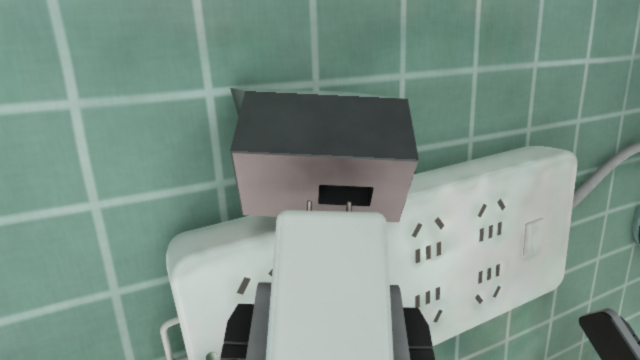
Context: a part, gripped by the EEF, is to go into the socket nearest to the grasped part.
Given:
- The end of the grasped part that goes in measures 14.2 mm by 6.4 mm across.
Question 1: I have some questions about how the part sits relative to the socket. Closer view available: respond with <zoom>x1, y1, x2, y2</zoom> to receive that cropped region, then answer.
<zoom>190, 120, 430, 360</zoom>
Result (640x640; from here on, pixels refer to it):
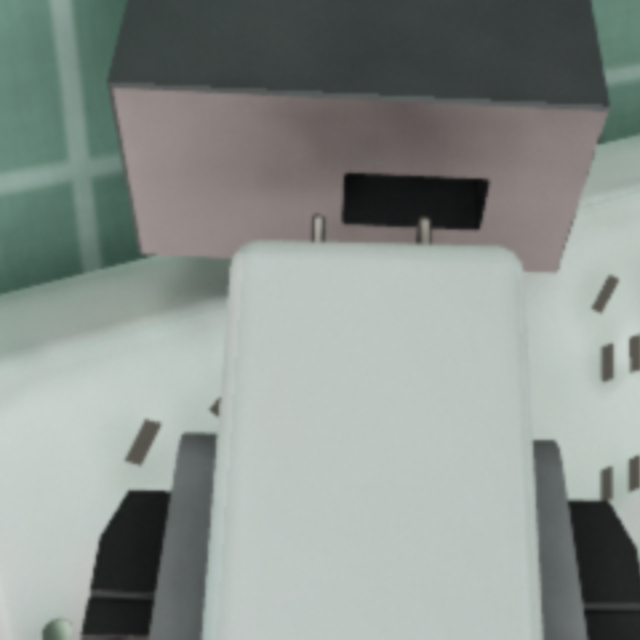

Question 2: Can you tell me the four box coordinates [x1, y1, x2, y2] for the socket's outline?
[341, 172, 490, 230]

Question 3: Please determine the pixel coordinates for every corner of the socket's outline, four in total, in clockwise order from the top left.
[344, 172], [490, 179], [479, 230], [341, 224]

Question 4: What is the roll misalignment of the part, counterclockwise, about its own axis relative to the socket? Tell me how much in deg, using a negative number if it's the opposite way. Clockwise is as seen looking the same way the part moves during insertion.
+1

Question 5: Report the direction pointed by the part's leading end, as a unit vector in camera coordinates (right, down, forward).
[0.02, -0.90, 0.44]

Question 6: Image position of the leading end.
[371, 224]

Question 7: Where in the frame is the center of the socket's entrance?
[413, 202]

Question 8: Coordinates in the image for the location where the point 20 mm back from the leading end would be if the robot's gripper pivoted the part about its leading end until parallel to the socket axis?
[368, 370]

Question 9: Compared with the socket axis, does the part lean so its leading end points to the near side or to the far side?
Near side

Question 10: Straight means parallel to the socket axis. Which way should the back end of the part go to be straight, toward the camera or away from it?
Toward the camera, by 15°.

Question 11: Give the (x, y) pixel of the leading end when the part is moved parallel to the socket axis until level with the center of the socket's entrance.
[372, 177]

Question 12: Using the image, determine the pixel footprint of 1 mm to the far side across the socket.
4.9

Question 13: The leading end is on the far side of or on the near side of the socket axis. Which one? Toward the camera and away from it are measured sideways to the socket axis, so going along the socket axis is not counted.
Near side

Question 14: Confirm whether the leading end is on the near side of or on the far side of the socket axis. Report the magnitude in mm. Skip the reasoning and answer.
4.9 mm to the near side

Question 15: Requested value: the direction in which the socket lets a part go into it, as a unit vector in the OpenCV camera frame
[0.03, -0.75, 0.66]
